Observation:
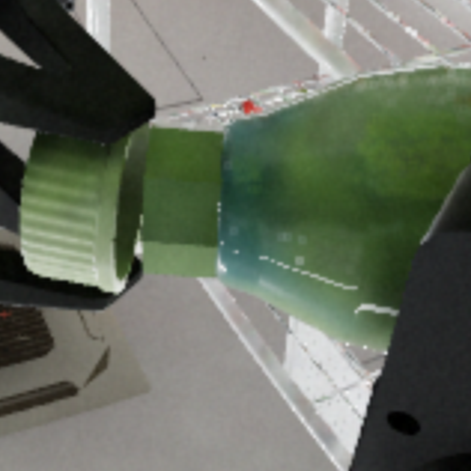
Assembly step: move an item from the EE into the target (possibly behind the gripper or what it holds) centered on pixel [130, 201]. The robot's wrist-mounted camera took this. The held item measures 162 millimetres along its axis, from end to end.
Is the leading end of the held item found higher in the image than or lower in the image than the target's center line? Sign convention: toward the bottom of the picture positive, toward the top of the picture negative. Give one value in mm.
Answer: -2

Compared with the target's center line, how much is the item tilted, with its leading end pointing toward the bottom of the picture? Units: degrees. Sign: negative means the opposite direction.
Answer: 4.0

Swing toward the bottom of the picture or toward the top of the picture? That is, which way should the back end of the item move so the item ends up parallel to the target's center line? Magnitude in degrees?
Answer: 4.0° down

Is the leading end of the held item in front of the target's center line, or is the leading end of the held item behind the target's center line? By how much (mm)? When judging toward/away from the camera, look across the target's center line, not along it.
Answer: Hard to tell from this view: somewhere between 13 mm in front and 1 mm behind. I'd look again from closer, or from another side.

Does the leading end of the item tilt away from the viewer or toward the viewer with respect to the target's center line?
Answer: toward

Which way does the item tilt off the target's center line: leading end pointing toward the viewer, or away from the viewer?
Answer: toward

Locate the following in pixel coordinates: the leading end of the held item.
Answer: [148, 194]

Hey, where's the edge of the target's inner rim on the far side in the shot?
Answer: [143, 202]

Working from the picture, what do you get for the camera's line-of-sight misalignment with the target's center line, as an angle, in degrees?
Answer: 80.4

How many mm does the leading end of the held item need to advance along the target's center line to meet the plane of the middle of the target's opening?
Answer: 3 mm

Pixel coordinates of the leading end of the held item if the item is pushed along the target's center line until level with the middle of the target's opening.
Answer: [130, 192]

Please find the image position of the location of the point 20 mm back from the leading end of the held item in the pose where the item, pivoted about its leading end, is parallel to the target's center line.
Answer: [264, 211]

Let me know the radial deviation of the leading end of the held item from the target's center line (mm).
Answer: 2
